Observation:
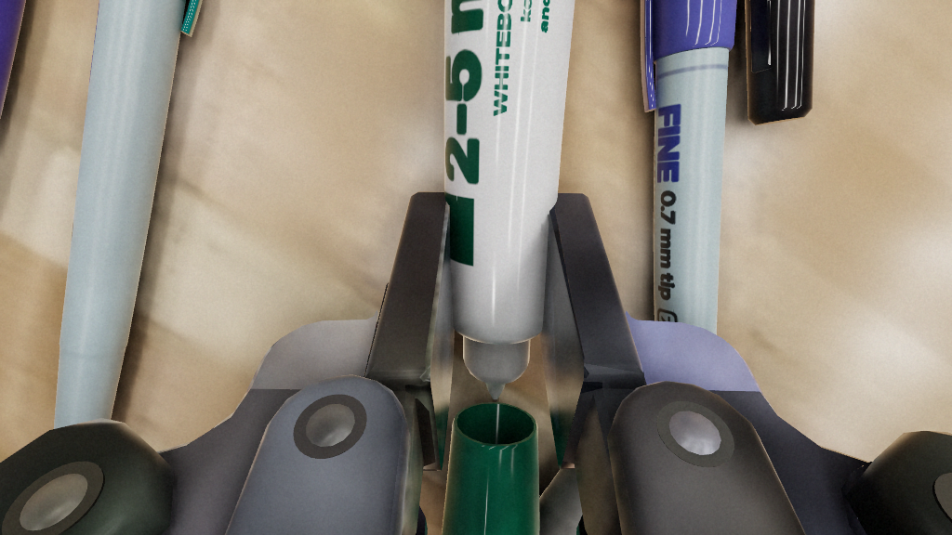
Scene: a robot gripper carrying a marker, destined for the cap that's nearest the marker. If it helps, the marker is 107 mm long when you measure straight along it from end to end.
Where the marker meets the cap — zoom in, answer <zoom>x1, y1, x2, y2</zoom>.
<zoom>300, 175, 660, 535</zoom>
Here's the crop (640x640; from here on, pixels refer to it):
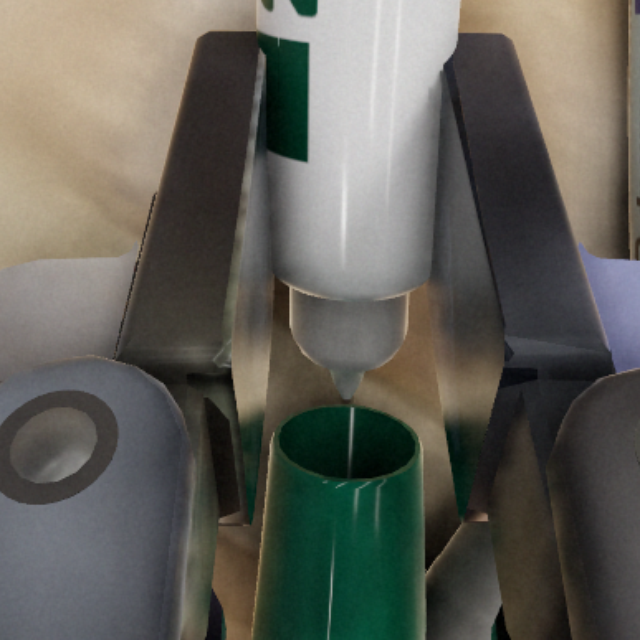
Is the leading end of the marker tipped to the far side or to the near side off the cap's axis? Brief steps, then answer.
If it were straight, the marker would be seen about 63° from end-on
It's seen about 54° from end-on
Its rear end leans 63 - 54 = 9° to the near side, so its leading end points to the far side
So: Far side
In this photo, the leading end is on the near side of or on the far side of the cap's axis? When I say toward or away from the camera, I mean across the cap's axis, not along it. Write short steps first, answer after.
Leading end at x=346, y=396, cap at x=346, y=440
Gap along the axis ≈ 3.7 mm
Pushed straight in, it lands at x=344, y=428
Its miss has a component of 11.5 px to the far side
Scale that way ≈ 5.04 px/mm
Offset = 11.5 / 5.04 = 2.3 mm
So: Far side
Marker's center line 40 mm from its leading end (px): x=364, y=10
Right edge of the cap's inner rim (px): x=416, y=445
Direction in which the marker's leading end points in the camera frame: [-0.03, 0.94, 0.33]
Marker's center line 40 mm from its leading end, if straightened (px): x=366, y=6
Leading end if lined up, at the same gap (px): x=348, y=407
